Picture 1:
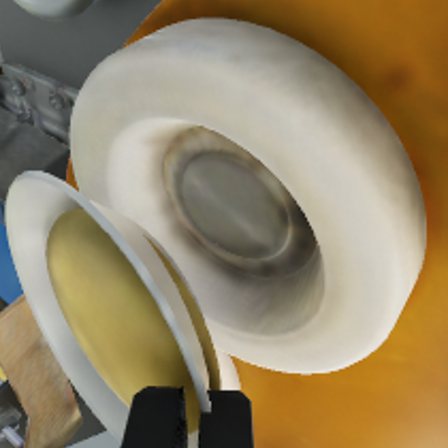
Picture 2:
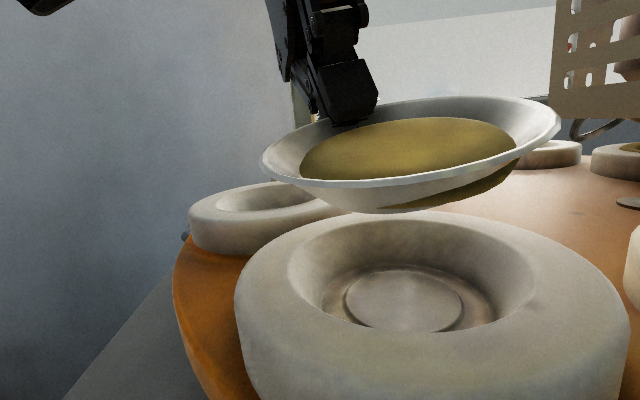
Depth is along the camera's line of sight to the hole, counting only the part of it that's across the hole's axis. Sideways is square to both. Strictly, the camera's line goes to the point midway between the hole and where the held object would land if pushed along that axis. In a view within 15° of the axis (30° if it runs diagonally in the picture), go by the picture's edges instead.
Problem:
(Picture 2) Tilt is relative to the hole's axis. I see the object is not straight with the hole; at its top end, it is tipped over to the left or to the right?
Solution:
It is tipped to the left.

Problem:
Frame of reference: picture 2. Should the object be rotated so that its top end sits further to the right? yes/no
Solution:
yes

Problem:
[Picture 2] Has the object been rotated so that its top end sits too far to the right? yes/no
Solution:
no

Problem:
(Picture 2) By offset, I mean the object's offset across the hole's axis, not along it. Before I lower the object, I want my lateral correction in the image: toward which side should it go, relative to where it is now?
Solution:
The right.

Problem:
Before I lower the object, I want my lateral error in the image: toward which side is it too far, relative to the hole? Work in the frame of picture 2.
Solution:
The left.

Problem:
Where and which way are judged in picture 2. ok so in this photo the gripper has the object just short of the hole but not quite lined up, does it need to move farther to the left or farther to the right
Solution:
farther to the right

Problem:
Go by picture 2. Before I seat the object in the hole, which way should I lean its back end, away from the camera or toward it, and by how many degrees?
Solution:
Away from the camera, by 11.1 degrees.

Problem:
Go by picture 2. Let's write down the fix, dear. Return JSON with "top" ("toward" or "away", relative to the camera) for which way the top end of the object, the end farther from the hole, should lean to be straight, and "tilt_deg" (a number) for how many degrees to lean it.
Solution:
{"top": "away", "tilt_deg": 11.1}

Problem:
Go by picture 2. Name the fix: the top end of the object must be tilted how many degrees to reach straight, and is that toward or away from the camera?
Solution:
11.1 degrees away from the camera
